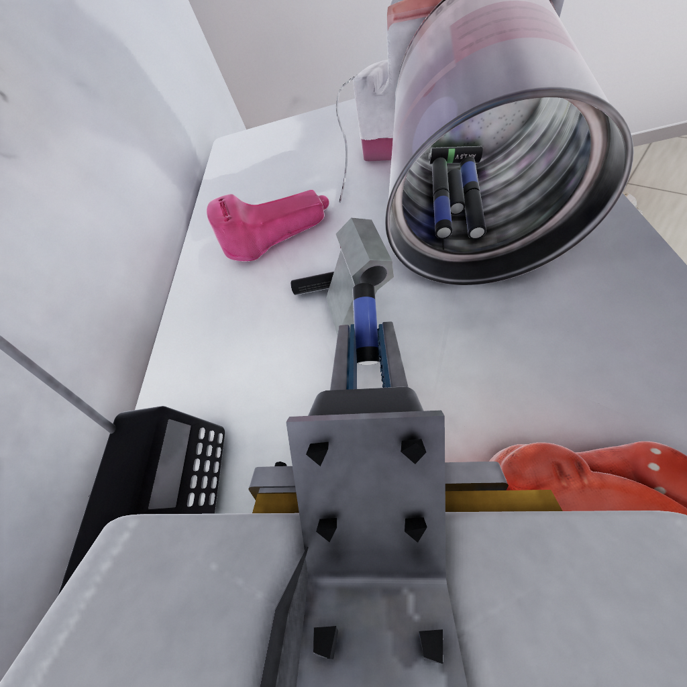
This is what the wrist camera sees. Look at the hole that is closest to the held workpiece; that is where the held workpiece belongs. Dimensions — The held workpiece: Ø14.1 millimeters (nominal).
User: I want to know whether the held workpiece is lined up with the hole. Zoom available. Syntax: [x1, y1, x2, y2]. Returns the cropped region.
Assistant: [280, 210, 430, 360]
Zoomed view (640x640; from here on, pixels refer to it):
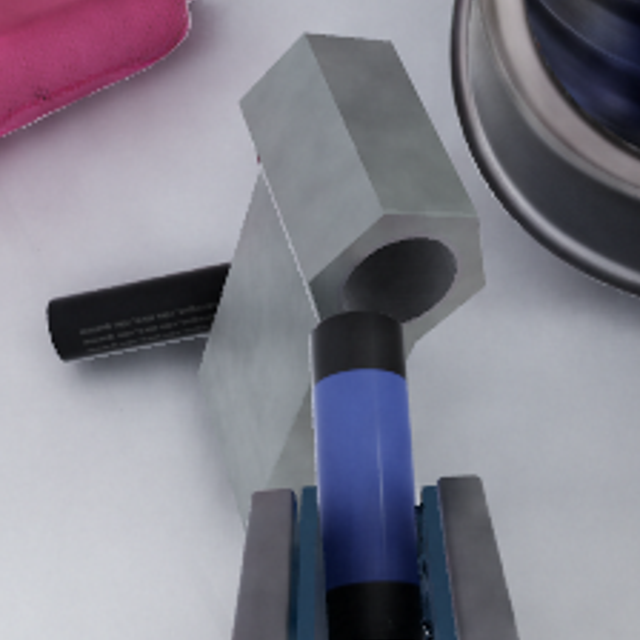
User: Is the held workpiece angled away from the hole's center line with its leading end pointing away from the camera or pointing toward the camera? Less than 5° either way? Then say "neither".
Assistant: toward
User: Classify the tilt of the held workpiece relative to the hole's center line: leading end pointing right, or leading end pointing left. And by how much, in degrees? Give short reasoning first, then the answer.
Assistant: Leading end at (355, 323)
30 mm back along its center line: (367, 513)
If it were straight, that would be at (418, 481)
The difference has a component of 61.2 px left
At about 7.14 px/mm, that's 61.2 / 7.14 = 8.6 mm
Its rear end leans asin(8.6 / 30) = 17° that way, so its leading end points right
=> right, 17°
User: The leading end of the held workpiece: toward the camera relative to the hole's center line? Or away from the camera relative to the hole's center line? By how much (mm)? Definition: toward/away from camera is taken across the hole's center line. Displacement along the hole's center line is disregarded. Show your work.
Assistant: Leading end at (355, 323), hole at (399, 284)
Gap along the axis ≈ 1.5 mm
Pushed straight in, it lands at (352, 316)
Its miss has a component of 10.0 px away from the camera
Scale that way ≈ 4.37 px/mm
Offset = 10.0 / 4.37 = 2.3 mm
=> away, 2.3 mm
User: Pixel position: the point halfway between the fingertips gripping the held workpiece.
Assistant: (369, 541)
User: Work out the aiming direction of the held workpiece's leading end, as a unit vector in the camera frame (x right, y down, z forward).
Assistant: [-0.04, -0.96, 0.26]
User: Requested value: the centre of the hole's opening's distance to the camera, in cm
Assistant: 18.1 cm
